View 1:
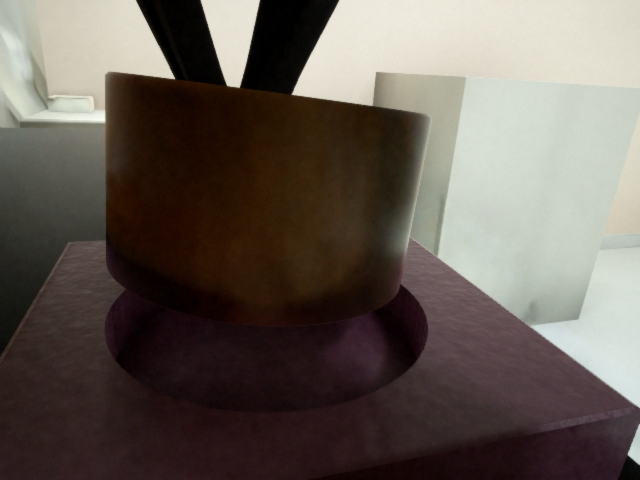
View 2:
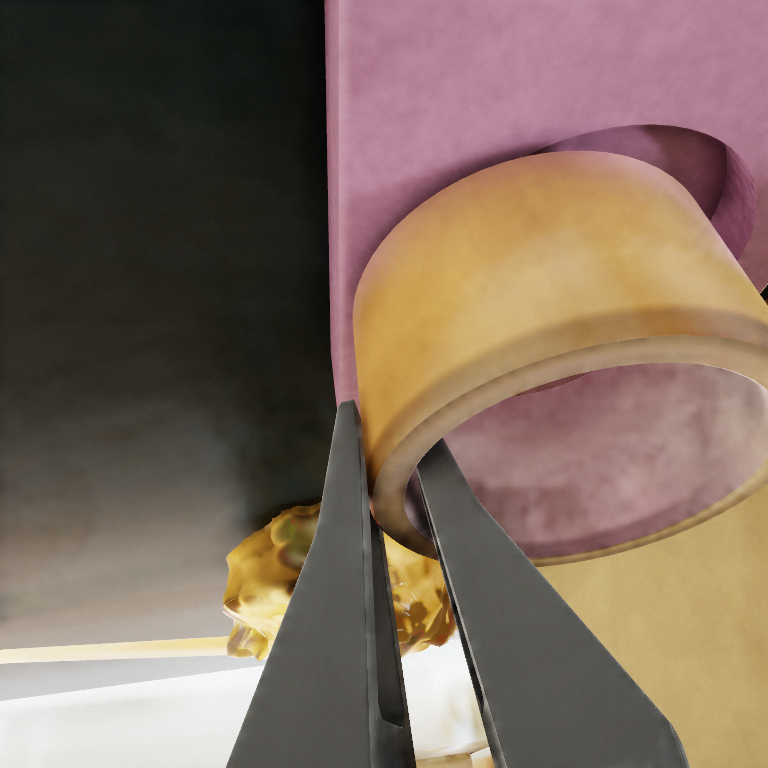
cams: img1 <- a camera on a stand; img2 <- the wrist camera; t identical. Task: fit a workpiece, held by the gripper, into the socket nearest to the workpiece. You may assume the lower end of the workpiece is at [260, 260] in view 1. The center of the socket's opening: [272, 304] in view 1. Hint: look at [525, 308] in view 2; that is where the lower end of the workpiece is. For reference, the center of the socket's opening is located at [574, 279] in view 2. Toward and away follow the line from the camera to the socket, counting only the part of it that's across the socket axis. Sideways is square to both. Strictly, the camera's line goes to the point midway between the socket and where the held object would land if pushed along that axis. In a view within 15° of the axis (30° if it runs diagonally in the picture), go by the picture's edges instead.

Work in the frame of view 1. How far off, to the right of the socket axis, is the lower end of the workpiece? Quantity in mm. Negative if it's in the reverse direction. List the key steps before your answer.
Leading end at [260, 260], socket at [272, 304]
Gap along the axis ≈ 7.3 mm
Pushed straight in, it lands at [260, 282]
Its miss has a component of 13.0 px left
Scale that way ≈ 3.46 px/mm
Offset = 13.0 / 3.46 = 3.8 mm
=> -3.8
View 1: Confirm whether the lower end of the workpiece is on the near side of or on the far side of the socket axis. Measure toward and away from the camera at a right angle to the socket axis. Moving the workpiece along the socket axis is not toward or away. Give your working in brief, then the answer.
View 1: leading end at [260, 260], socket at [272, 304]
View 2: leading end at [525, 308], socket at [574, 279]
Let g be the gap along the axis, d the offset away from view 1's camera, and s the offset to the right in view 1
s ≈ -3.8 mm
In view 1 it looks 13.0 mm out along the axis: 0.88 g + 0.48 d + 0.01 s = 13.0
In view 2 it looks 1.9 mm out along the axis: 0.79 g - 0.41 d - 0.45 s = 1.9
Solving: g = 7.3 mm, d = 13.7 mm
=> Far side
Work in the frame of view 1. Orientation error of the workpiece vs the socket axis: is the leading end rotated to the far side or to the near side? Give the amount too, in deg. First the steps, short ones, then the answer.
Leading end at [260, 260]
30 mm back along its center line: [269, 160]
If it were straight, that would be at [261, 160]
The difference has a component of 1.2 px to the far side
At about 0.68 px/mm, that's 1.2 / 0.68 = 1.8 mm
Its rear end leans asin(1.8 / 30) = 3° that way, so its leading end points to the near side
=> Near side, 3°
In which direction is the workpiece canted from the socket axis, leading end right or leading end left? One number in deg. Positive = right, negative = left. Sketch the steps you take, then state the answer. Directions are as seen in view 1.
Leading end at [260, 260]
30 mm back along its center line: [269, 160]
If it were straight, that would be at [261, 160]
The difference has a component of 8.2 px right
At about 3.62 px/mm, that's 8.2 / 3.62 = 2.3 mm
Its rear end leans asin(2.3 / 30) = 4° that way, so its leading end points left
=> -4
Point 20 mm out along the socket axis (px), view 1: [274, 236]
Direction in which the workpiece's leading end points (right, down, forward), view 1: [-0.13, 0.95, 0.28]
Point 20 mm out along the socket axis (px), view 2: [600, 343]
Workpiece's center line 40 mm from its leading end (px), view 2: [573, 448]
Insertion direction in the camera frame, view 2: [-0.13, -0.82, 0.55]
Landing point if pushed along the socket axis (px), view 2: [518, 286]
